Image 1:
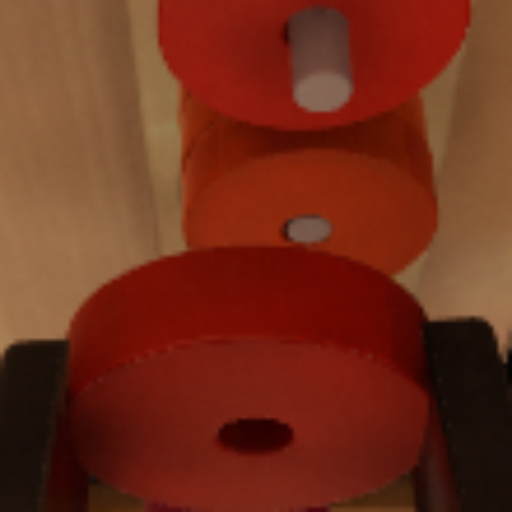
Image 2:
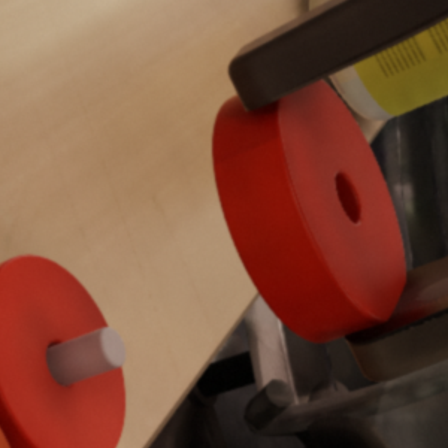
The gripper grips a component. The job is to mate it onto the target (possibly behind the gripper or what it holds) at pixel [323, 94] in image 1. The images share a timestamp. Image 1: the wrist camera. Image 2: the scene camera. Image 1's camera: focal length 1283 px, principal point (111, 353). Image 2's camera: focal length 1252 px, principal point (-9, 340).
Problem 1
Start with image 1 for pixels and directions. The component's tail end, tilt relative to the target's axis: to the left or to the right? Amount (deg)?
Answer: 0°

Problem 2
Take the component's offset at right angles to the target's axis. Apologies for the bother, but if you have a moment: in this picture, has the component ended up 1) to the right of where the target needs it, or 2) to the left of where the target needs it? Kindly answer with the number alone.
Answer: 2

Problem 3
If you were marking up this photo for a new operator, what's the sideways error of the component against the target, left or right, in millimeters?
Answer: Left, 9.3 mm

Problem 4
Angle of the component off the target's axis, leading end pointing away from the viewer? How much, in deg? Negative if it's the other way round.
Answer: 1
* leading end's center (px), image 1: (246, 348)
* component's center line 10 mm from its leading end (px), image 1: (248, 435)
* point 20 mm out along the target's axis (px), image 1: (331, 237)
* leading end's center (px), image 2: (279, 219)
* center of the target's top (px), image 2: (114, 346)
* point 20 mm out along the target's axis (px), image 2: (223, 307)
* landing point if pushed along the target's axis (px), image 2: (88, 294)
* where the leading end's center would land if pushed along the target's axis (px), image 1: (241, 95)
